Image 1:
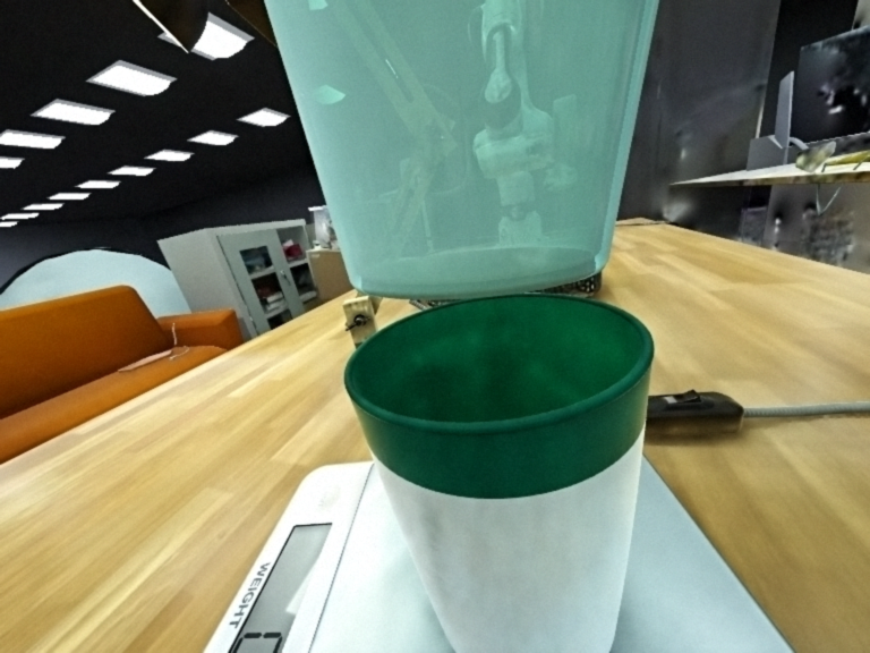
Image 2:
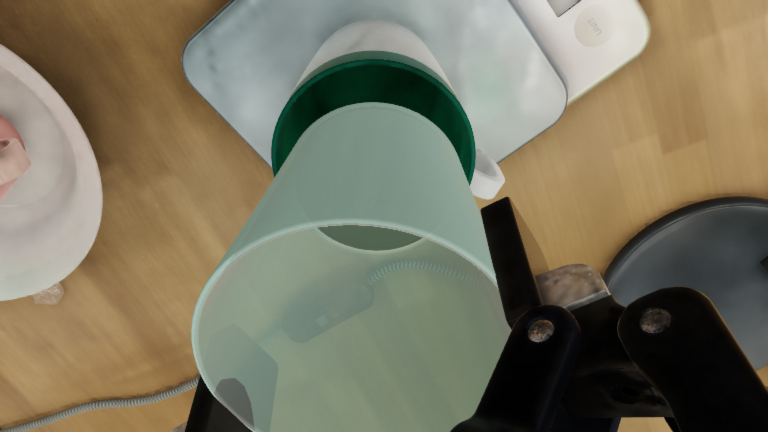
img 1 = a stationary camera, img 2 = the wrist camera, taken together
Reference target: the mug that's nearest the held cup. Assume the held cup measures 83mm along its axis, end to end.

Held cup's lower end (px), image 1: [472, 272]
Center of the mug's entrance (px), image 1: [482, 334]
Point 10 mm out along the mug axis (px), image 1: [477, 298]
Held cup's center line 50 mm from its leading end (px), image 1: [456, 19]
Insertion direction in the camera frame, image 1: [0.19, 0.92, 0.34]
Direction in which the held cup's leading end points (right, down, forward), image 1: [0.10, 0.94, 0.32]
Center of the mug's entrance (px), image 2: [373, 162]
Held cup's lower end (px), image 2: [374, 181]
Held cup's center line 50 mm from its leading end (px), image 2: [366, 272]
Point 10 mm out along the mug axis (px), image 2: [373, 173]
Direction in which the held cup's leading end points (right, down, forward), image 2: [0.03, -0.54, 0.84]
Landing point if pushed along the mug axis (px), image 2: [375, 161]
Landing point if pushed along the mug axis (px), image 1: [481, 334]
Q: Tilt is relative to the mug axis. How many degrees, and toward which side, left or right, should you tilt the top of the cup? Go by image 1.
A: 5 degrees, left
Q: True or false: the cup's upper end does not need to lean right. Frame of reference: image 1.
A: true
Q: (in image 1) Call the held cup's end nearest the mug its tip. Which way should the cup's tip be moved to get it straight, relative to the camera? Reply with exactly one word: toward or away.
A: away
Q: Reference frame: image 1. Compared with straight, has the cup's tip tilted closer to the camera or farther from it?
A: Closer to the camera.
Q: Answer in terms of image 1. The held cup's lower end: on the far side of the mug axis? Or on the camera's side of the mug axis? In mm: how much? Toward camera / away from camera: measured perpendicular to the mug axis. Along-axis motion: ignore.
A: Far side, 0.2 mm
